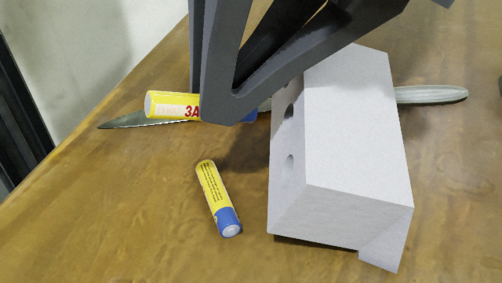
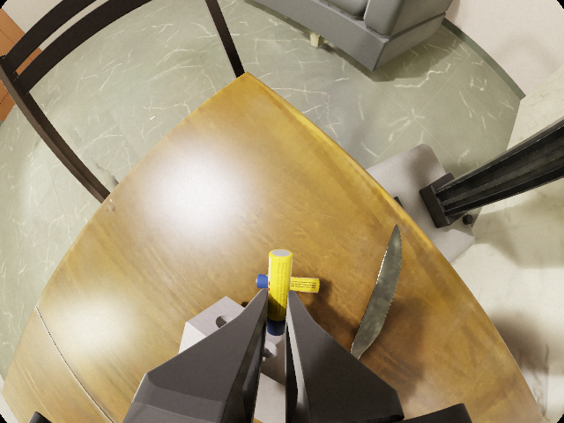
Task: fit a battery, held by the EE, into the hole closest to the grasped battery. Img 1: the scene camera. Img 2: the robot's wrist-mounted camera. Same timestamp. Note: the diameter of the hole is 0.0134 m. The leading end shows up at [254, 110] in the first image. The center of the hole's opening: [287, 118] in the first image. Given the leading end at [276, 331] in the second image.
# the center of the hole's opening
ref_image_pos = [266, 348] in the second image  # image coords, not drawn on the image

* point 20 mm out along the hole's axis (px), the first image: [241, 107]
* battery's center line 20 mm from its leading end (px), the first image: [209, 107]
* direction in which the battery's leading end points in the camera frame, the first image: [0.88, 0.02, 0.47]
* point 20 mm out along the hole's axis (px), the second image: [280, 324]
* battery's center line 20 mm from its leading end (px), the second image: [278, 299]
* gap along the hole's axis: 14 mm
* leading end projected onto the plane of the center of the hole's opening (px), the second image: [266, 348]
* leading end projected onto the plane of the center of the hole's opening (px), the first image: [287, 118]

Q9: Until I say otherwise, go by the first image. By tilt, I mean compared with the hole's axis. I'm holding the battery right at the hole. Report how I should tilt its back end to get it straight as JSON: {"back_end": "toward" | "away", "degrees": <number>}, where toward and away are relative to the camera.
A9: {"back_end": "away", "degrees": 16.8}

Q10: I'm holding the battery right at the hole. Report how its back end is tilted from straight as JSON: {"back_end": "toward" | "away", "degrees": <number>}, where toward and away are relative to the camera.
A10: {"back_end": "toward", "degrees": 16.8}

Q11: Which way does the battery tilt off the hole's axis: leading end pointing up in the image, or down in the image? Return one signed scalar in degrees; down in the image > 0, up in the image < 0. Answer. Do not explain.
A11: -9.4

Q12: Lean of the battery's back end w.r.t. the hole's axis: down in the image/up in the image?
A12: down
